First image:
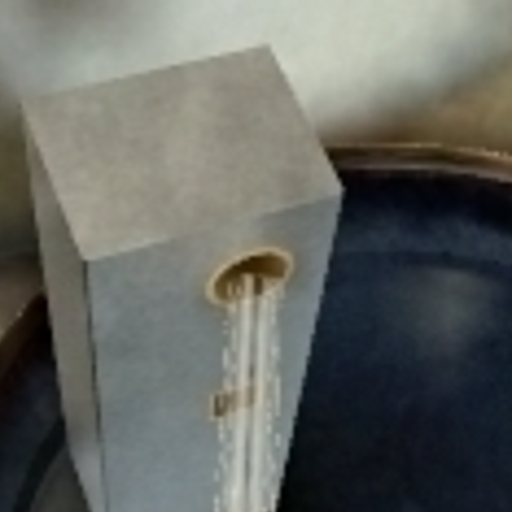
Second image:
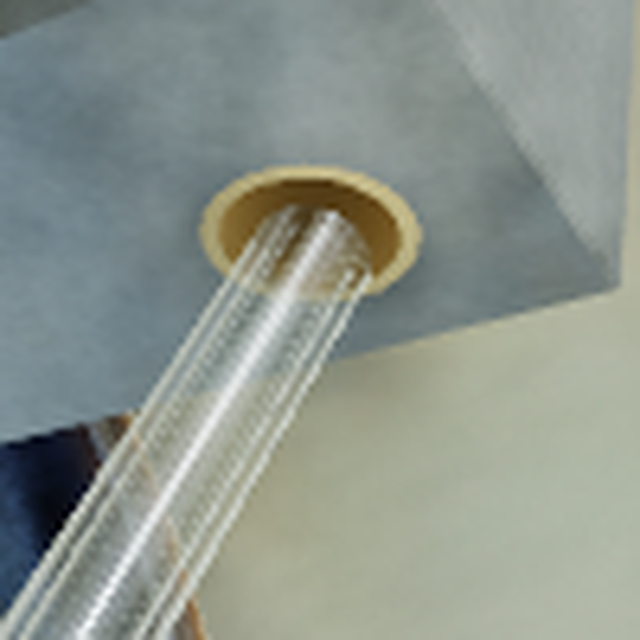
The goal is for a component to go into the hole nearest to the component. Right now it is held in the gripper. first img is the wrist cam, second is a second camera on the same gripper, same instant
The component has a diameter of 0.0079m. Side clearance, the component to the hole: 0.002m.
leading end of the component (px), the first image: (255, 286)
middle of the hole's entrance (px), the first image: (250, 278)
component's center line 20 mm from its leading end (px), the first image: (250, 404)
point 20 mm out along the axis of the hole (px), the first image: (301, 387)
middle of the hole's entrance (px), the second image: (308, 237)
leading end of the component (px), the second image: (311, 258)
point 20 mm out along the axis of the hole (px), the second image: (275, 488)
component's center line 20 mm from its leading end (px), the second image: (211, 423)
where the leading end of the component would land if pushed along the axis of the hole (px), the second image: (314, 236)
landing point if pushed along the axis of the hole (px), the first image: (251, 276)

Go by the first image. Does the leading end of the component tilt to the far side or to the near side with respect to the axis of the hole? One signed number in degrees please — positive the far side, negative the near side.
6

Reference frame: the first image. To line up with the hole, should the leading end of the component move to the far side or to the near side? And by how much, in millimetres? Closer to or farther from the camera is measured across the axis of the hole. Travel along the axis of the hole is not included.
0.4 mm to the far side

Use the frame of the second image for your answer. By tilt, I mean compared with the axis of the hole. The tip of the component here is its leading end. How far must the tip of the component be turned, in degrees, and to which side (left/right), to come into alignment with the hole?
13 degrees, left
